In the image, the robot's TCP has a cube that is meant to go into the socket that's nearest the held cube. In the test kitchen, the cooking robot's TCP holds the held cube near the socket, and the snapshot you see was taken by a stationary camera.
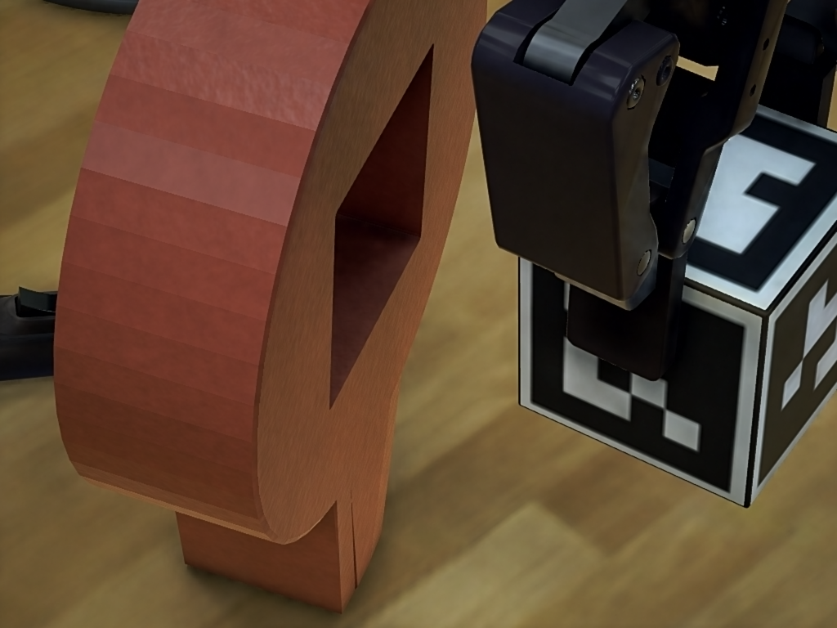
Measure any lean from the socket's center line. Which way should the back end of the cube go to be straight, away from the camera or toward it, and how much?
Away from the camera, 13 degrees.
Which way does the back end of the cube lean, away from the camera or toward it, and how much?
Toward the camera, 13 degrees.
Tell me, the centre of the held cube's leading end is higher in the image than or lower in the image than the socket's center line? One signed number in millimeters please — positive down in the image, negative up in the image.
-10.3
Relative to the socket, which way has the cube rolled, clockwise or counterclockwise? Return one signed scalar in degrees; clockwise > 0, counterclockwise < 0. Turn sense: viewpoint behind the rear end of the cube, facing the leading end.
-1
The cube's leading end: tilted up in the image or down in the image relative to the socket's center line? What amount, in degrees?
Up, 7 degrees
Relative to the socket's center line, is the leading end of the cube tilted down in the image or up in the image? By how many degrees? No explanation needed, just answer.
Up, 7 degrees
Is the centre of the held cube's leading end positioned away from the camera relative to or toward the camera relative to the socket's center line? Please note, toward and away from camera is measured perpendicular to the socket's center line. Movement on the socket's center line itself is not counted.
Away
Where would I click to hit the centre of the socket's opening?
(381, 227)
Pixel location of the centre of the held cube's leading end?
(586, 234)
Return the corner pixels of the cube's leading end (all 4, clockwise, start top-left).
(656, 61), (646, 255), (516, 406), (515, 211)
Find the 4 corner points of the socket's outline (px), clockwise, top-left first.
(434, 41), (420, 238), (329, 411), (335, 214)
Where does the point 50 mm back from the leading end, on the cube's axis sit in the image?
(794, 321)
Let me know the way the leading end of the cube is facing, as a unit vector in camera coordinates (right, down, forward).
[-0.83, -0.37, 0.42]
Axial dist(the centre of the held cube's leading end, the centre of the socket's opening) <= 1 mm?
No
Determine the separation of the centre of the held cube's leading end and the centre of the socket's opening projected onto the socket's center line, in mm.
41.9 mm
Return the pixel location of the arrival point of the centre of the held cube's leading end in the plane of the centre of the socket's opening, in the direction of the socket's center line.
(403, 183)
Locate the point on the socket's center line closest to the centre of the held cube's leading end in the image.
(566, 279)
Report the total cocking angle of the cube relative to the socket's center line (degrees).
15 degrees
